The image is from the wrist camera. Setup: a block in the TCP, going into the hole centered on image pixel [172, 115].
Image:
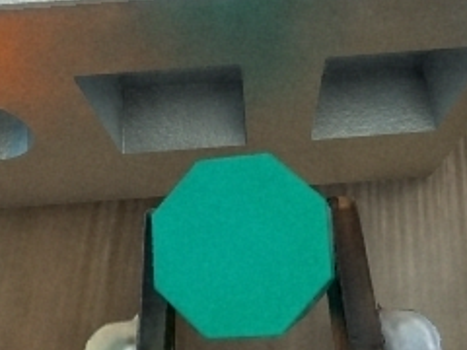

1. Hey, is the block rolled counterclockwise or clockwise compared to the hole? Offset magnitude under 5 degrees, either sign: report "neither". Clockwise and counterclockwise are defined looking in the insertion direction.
counterclockwise
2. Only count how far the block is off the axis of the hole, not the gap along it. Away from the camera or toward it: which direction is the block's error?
Toward the camera.
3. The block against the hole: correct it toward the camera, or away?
away
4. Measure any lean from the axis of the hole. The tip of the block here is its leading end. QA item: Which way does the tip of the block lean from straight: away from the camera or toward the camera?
The tip leans 11° toward the camera.
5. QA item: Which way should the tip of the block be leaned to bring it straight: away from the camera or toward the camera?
The tip should be leaned 11° away from the camera.
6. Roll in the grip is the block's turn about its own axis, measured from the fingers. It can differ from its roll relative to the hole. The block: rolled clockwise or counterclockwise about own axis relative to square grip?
counterclockwise
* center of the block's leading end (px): (253, 173)
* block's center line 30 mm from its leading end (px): (260, 298)
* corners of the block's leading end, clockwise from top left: (190, 160), (276, 151), (300, 183), (236, 189)
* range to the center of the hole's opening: 13.7 cm
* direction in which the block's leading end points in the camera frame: [-0.06, -0.99, 0.12]
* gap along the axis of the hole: 19 mm
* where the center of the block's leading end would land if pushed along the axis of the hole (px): (247, 105)
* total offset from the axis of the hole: 20 mm
